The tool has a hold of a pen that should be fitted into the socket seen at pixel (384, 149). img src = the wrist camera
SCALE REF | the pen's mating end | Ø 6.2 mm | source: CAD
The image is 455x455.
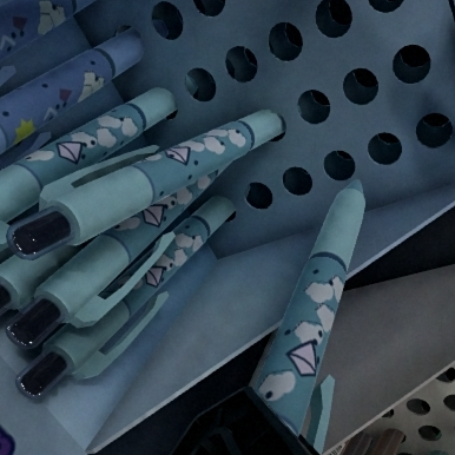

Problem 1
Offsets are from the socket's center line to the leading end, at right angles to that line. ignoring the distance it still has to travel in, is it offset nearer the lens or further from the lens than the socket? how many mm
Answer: further from the lens, 6 mm
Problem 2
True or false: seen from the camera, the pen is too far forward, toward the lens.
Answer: False
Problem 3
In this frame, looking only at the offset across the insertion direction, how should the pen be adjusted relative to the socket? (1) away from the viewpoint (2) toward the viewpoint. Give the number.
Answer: 2
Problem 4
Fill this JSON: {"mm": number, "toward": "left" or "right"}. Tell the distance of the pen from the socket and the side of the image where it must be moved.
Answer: {"mm": 5, "toward": "right"}
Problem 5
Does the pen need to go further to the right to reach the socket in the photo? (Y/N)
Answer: Y
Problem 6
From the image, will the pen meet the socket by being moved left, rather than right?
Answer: No
